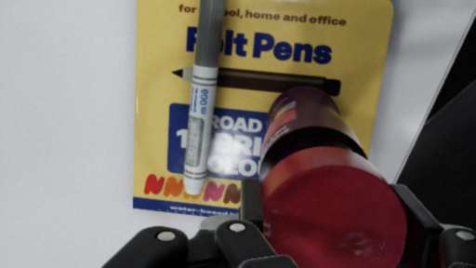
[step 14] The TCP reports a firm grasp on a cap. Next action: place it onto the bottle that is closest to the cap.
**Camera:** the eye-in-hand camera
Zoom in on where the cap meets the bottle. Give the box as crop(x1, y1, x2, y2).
crop(190, 18, 440, 268)
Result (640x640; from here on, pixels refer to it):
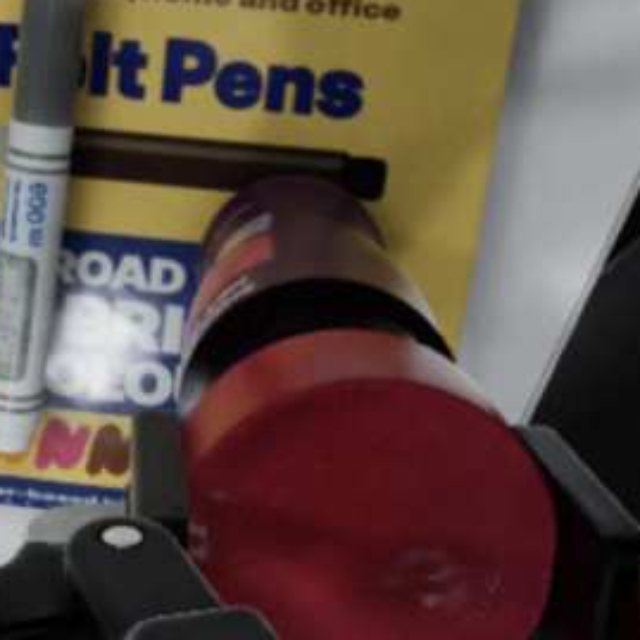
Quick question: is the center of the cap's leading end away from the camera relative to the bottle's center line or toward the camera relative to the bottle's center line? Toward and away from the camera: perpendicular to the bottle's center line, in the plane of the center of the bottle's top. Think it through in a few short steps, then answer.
Leading end at (338, 493), bottle at (324, 441)
Gap along the axis ≈ 25.1 mm
Pushed straight on, it lands at (324, 423)
Its miss has a component of 18.4 px toward the camera
Scale that way ≈ 5.6 px/mm
Offset = 18.4 / 5.6 = 3.3 mm
Answer: Toward
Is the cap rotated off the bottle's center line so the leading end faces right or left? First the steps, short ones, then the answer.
Leading end at (338, 493)
20 mm back along its center line: (363, 563)
If it were straight, that would be at (353, 567)
The difference has a component of 10.3 px right
At about 8.06 px/mm, that's 10.3 / 8.06 = 1.3 mm
Its tail end leans asin(1.3 / 20) = 4° that way, so its leading end points left
Answer: Left
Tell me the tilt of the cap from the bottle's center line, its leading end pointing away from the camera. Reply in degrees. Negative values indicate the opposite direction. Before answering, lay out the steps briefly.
Leading end at (338, 493)
20 mm back along its center line: (363, 563)
If it were straight, that would be at (353, 567)
The difference has a component of 1.5 px toward the camera
At about 7.06 px/mm, that's 1.5 / 7.06 = 0.2 mm
Its tail end leans asin(0.2 / 20) = 1° that way, so its leading end points away from the camera
Answer: 1
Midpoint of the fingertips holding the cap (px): (331, 471)
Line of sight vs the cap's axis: 27 deg
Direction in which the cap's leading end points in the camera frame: [0.03, -0.27, 0.96]
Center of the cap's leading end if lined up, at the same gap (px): (338, 514)
